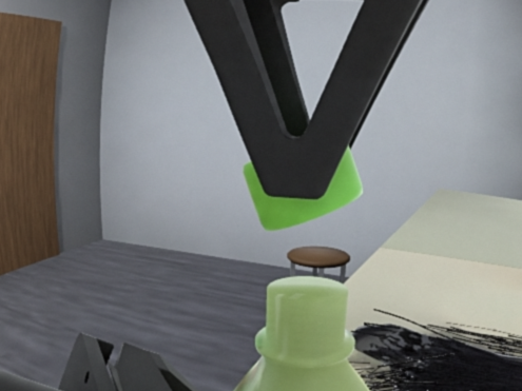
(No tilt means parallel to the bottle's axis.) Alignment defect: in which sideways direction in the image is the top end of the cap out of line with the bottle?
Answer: Left
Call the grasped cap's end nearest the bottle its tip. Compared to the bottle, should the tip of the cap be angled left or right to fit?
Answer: Left.
